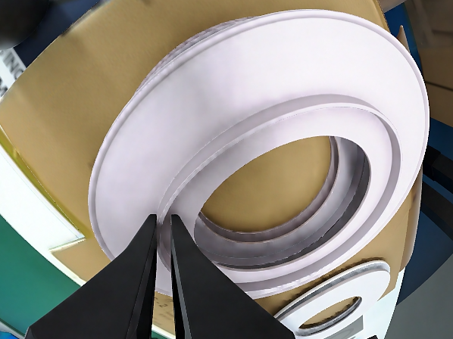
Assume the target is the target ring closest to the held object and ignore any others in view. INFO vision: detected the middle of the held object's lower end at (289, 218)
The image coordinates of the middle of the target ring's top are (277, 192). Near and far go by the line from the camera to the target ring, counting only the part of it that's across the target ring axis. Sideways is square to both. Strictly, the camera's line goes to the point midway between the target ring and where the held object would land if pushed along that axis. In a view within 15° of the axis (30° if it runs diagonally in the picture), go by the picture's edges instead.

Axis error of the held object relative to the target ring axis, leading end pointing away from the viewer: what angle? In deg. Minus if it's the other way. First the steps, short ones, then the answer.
If it were straight, the held object would be seen about 48° from end-on
It's seen about 56° from end-on
Its rear end leans 56 - 48 = 8° away from the viewer, so its leading end points toward the viewer
Answer: -8

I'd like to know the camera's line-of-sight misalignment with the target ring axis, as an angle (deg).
42

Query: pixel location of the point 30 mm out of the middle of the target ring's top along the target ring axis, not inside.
(297, 224)
